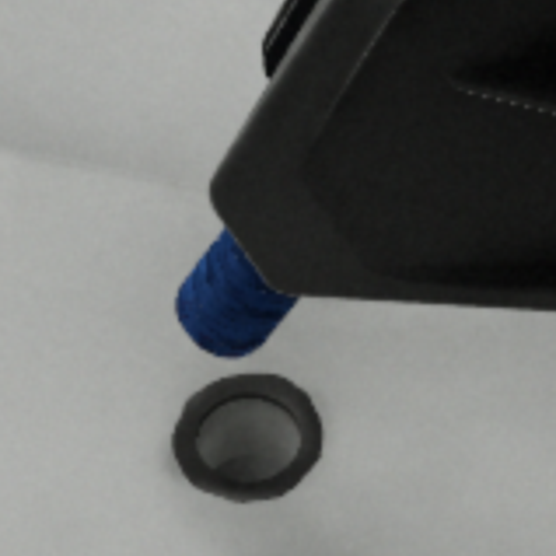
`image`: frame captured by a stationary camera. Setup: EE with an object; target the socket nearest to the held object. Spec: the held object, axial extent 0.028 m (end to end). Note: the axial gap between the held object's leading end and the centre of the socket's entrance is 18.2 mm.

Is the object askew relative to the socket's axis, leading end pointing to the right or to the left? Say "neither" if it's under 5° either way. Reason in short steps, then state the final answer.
Leading end at (220, 316)
10 mm back along its center line: (263, 258)
If it were straight, that would be at (216, 247)
The difference has a component of 45.9 px to the right
At about 12.64 px/mm, that's 45.9 / 12.64 = 3.6 mm
Its tail end leans asin(3.6 / 10) = 21° that way, so its leading end points to the left
So: Left

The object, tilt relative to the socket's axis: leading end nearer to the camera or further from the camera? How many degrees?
5° further
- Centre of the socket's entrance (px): (248, 437)
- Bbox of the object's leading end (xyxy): [173, 271, 267, 362]
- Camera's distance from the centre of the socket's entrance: 37.5 cm
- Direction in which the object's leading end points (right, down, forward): [-0.35, 0.40, 0.85]
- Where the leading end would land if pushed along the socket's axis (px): (227, 435)
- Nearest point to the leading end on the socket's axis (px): (242, 318)
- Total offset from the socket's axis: 1.8 mm
